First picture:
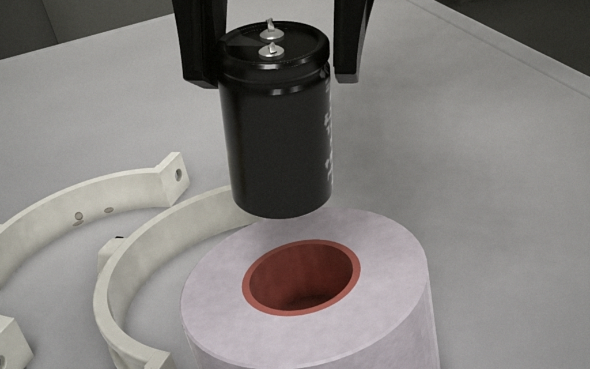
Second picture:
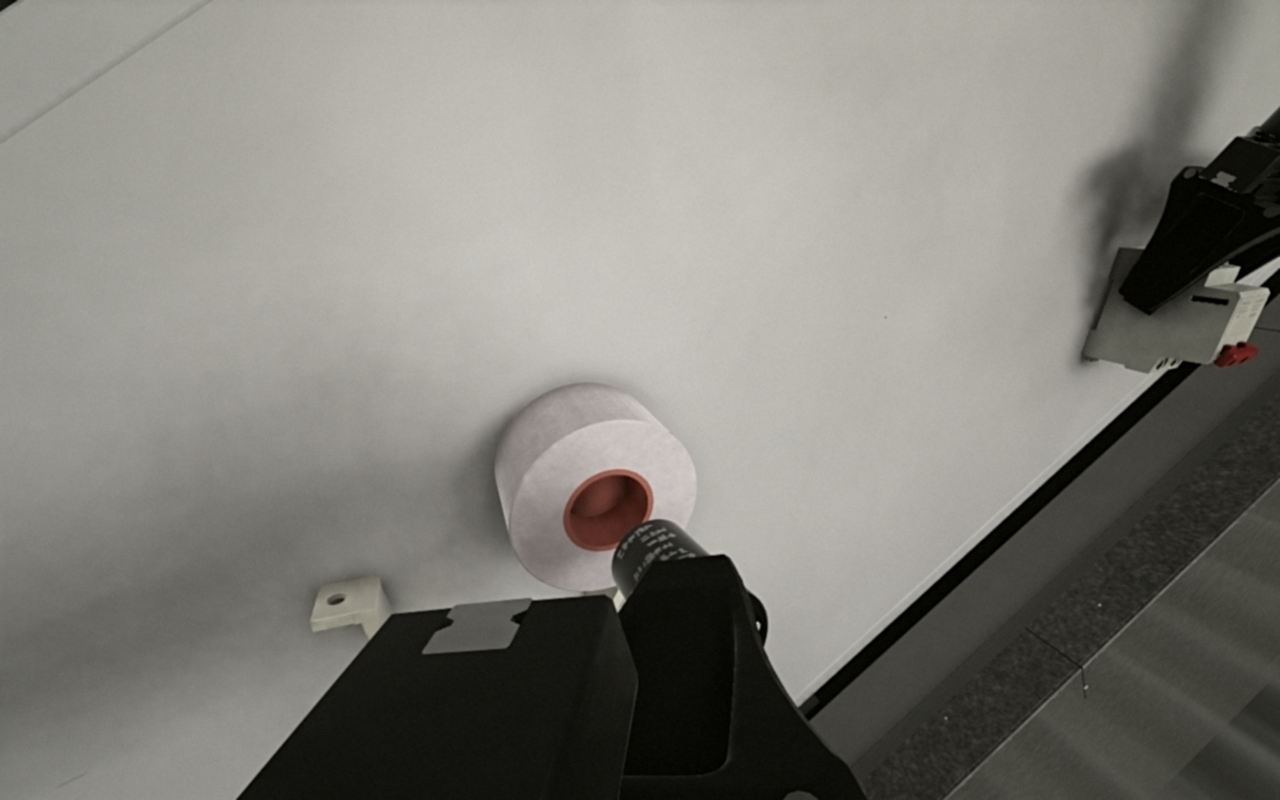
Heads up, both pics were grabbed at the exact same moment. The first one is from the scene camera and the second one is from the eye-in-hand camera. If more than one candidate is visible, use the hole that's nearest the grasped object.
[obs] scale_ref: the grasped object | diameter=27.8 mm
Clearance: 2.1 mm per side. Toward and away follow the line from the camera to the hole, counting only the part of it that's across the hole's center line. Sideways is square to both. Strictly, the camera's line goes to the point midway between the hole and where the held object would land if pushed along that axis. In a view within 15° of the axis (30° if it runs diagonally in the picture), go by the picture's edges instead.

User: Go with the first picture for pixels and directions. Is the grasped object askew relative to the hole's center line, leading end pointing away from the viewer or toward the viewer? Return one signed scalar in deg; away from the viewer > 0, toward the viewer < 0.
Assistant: 6
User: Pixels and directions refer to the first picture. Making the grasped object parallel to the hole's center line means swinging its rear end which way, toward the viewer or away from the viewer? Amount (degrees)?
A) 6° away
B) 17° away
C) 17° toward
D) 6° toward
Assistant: A
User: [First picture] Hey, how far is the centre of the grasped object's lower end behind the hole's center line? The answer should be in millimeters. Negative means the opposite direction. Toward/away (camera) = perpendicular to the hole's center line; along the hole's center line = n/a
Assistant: -4
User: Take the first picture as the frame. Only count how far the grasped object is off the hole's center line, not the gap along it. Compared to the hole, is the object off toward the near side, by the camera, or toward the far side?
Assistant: Toward the near side, 4 mm.
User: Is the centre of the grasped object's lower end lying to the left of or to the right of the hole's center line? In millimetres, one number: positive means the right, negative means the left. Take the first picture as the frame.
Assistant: 1
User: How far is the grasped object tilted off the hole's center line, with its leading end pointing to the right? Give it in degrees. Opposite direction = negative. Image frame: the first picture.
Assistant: -8
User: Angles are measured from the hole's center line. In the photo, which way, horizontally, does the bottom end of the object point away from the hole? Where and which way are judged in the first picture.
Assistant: Left
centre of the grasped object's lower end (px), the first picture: (282, 191)
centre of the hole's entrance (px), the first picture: (300, 275)
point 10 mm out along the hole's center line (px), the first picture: (294, 248)
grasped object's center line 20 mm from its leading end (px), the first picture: (277, 128)
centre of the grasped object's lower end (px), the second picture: (649, 557)
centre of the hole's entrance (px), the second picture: (610, 511)
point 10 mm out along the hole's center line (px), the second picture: (618, 526)
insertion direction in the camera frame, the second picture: [-0.37, -0.35, 0.86]
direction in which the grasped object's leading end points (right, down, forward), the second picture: [-0.40, -0.19, 0.90]
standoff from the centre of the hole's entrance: 32 mm
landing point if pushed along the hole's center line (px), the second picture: (617, 504)
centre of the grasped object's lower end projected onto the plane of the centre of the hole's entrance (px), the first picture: (304, 282)
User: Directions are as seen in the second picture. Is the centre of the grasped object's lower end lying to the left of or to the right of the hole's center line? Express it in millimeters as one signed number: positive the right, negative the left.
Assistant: 4
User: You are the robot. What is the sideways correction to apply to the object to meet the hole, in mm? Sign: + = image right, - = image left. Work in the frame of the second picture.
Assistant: -4 mm
